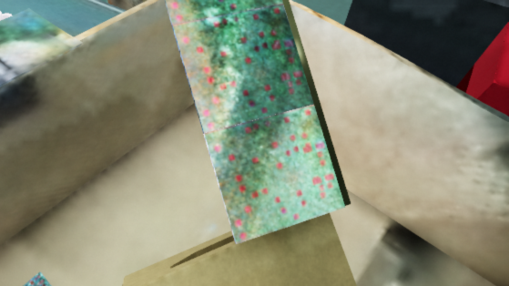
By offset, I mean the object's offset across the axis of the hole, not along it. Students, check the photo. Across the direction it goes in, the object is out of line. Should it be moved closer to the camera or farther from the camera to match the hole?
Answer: Farther

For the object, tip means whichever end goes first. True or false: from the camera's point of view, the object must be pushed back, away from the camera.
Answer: True

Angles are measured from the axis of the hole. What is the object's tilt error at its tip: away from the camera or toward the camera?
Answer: The tip is off by 3° toward the camera.

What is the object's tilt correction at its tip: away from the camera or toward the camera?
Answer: The tip needs 3° away from the camera.

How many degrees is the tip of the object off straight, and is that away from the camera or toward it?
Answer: 3°, toward the camera

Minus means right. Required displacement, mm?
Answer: 20 mm

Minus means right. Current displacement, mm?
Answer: -20 mm

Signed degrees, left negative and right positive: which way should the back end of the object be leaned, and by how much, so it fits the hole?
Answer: -4°

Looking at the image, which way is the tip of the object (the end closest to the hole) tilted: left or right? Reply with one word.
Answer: left
